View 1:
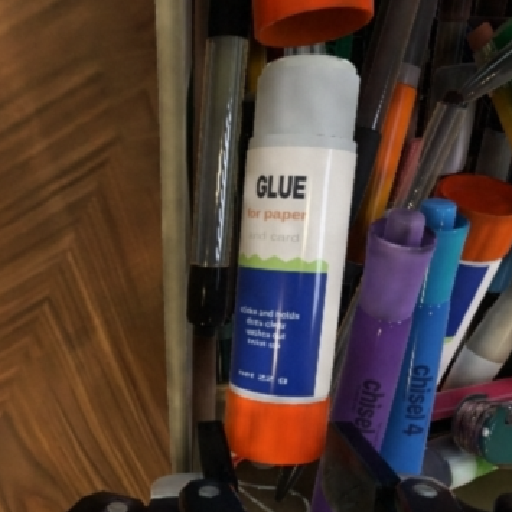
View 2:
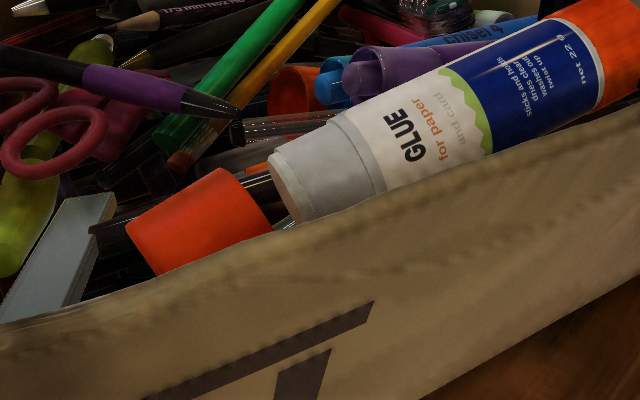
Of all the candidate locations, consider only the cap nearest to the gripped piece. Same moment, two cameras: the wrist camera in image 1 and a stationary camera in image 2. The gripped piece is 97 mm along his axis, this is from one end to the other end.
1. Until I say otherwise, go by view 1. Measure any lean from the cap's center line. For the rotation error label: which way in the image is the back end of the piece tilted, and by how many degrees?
Left, 9°

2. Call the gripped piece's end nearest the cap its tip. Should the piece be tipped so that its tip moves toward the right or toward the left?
Its tip should move toward the left.

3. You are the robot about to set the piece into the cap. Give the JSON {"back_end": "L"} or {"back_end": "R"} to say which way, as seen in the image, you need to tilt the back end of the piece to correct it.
{"back_end": "R"}

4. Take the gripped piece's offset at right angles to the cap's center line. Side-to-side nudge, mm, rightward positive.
1.5 mm

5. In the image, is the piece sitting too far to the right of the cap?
No

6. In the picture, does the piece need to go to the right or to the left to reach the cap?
It needs to go to the right.

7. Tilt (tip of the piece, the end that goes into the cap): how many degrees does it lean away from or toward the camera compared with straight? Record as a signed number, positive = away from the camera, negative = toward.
3°
